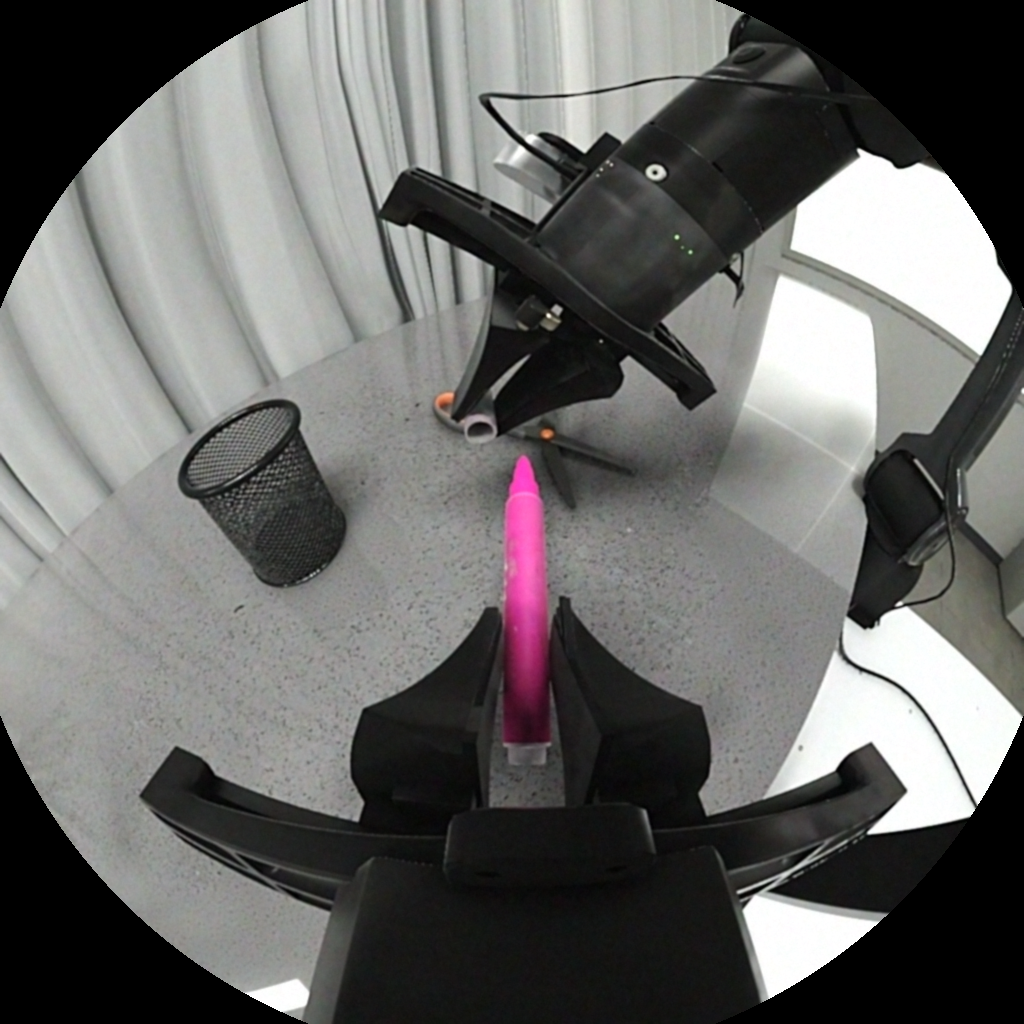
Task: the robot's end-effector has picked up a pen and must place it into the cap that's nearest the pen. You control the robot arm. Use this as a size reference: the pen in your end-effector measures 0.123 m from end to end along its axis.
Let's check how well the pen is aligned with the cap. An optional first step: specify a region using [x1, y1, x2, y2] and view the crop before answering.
[420, 380, 580, 540]
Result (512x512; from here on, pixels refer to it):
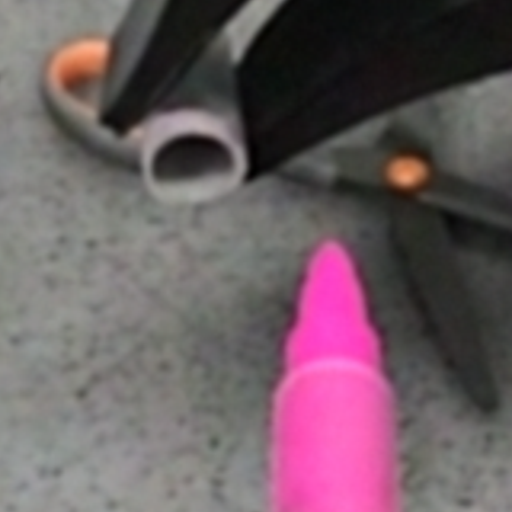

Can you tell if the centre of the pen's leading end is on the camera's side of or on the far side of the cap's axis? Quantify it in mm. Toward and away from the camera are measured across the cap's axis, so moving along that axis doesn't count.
Far side, 6 mm

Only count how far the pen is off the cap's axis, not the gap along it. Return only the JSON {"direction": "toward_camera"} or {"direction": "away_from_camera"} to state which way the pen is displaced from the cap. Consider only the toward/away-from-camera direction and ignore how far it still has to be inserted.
{"direction": "away_from_camera"}

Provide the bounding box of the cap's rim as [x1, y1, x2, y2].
[150, 132, 235, 199]

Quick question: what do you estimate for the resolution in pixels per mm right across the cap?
6.9

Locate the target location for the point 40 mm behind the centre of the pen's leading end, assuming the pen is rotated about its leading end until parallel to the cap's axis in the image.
[375, 476]

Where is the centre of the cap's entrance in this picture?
[193, 167]

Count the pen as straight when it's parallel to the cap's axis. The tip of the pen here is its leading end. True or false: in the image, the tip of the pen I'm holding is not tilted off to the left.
True

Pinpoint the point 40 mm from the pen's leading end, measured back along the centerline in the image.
[335, 496]

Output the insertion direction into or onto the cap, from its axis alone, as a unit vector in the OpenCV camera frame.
[-0.11, -0.77, 0.63]

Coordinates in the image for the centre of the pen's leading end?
[330, 247]

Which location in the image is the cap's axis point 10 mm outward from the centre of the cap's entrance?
[196, 211]

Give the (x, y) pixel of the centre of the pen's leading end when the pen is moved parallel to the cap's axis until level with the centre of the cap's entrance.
[317, 180]

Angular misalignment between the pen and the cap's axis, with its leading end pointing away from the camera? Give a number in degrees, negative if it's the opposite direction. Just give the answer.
-5

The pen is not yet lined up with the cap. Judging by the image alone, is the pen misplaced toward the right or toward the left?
Toward the right

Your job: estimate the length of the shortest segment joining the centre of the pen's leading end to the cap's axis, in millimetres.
19 mm
